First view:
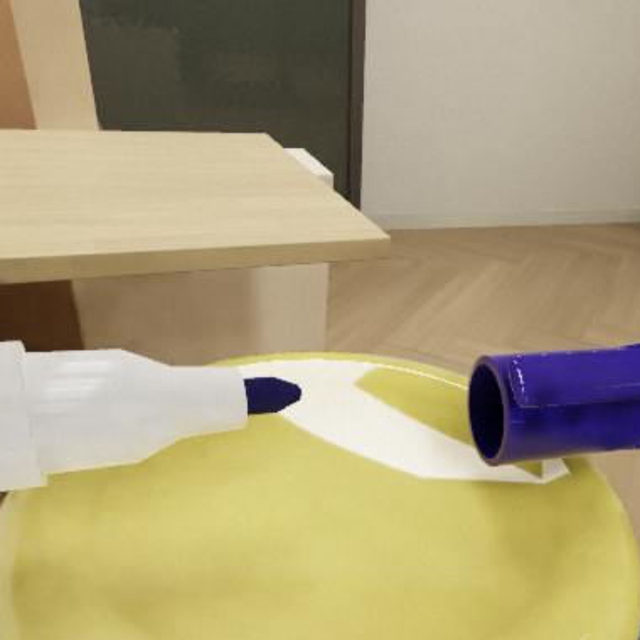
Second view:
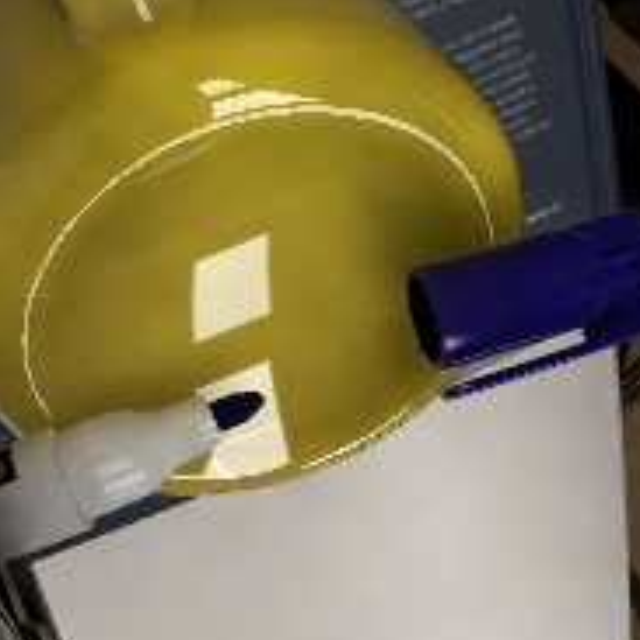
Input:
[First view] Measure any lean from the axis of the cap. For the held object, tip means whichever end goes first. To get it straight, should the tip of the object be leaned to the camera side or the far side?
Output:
Lean it 9.5° to the camera side.
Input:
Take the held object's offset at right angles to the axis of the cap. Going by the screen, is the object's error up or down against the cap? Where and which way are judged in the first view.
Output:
The error is up on the screen.
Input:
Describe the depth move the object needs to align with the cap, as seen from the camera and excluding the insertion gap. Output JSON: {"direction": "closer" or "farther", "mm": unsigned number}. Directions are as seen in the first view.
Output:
{"direction": "farther", "mm": 3.6}
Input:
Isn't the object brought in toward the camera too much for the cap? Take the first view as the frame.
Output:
Yes
